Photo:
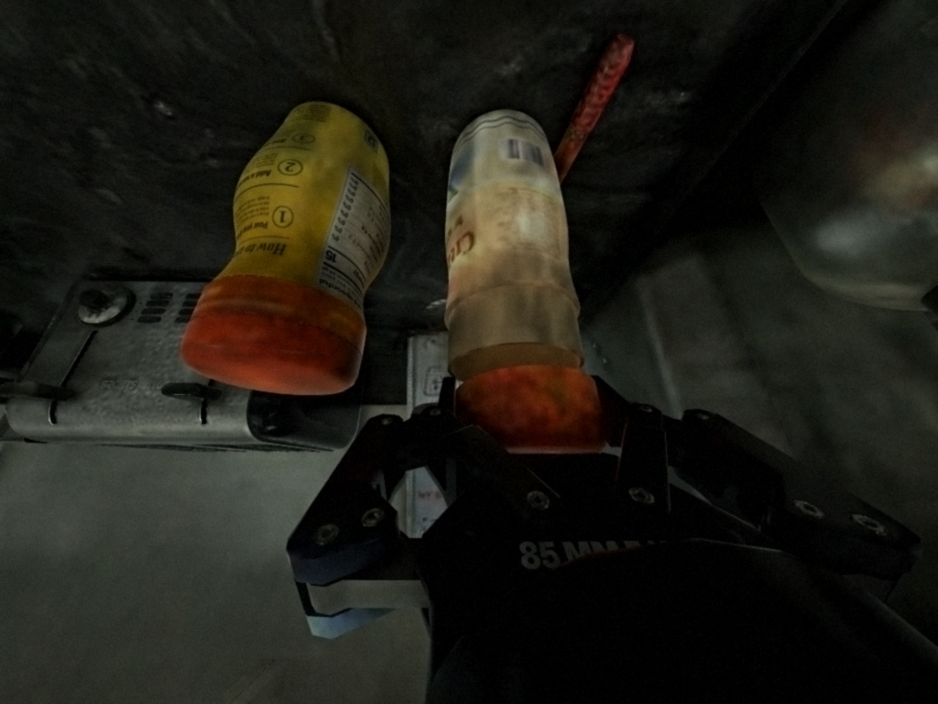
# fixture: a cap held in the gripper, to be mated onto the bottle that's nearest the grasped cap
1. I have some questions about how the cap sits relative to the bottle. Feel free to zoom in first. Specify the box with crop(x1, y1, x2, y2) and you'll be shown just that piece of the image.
crop(410, 260, 660, 510)
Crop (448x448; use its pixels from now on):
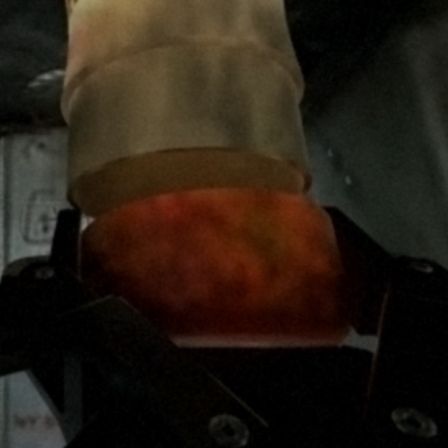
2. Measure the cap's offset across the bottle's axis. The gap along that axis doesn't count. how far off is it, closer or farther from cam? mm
farther, 14 mm
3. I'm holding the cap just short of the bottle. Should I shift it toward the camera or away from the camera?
I should shift it toward the camera.
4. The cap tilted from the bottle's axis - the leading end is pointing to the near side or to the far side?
Far side
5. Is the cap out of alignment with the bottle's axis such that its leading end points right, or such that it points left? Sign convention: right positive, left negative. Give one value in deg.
-2
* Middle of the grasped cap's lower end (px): [200, 240]
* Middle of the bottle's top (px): [184, 197]
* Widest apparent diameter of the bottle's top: 244 px
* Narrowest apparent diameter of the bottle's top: 81 px
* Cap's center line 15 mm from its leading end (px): [205, 289]
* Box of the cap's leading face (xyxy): [78, 187, 330, 275]
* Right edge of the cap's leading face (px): [328, 231]
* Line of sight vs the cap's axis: 70 degrees
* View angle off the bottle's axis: 71 degrees
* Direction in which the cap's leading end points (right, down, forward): [-0.01, -0.88, 0.48]
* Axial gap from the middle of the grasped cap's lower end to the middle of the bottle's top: 10 mm
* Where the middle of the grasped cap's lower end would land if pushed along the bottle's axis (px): [197, 210]
